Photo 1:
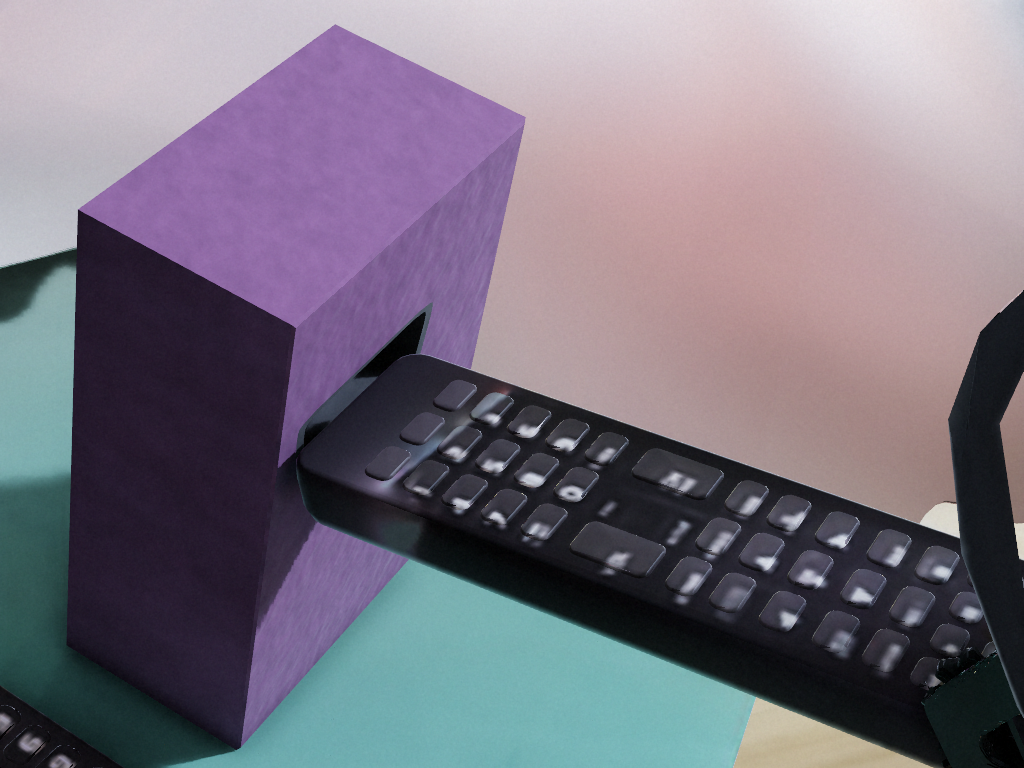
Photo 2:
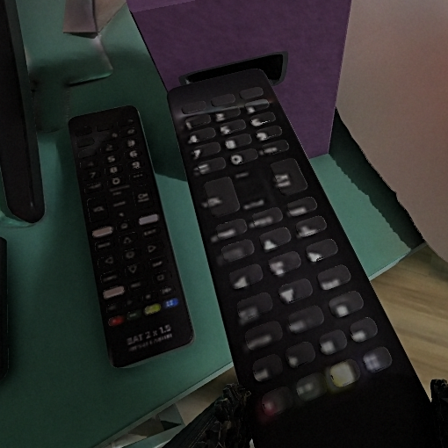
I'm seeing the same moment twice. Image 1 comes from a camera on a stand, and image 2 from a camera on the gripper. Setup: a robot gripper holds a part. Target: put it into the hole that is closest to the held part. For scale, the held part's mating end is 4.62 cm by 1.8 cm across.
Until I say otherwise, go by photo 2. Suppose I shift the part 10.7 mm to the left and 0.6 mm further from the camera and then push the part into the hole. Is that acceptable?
No. That move goes the wrong way. Tilt the part's back end 12.5° further from the camera, pivoting on its leading end. Shift the part 10.7 mm to the right and 0.6 mm further from the camera. Then guide it straight in.
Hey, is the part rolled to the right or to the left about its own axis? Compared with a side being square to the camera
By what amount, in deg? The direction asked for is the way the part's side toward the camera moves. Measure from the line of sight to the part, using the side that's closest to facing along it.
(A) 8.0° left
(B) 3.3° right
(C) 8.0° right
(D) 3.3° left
B
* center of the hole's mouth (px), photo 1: [363, 394]
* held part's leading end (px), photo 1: [350, 431]
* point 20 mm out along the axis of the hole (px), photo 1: [441, 437]
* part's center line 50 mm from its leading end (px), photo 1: [556, 508]
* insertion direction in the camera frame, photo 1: [-0.85, -0.45, 0.26]
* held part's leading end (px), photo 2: [218, 91]
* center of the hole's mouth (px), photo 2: [237, 79]
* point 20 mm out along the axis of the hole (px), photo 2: [250, 110]
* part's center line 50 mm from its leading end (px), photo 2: [245, 163]
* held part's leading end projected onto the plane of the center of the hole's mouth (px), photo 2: [216, 85]
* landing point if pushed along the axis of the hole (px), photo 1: [335, 423]
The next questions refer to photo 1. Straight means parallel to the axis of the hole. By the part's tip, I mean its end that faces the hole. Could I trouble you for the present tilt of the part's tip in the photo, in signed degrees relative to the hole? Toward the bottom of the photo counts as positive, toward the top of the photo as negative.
+7.6°
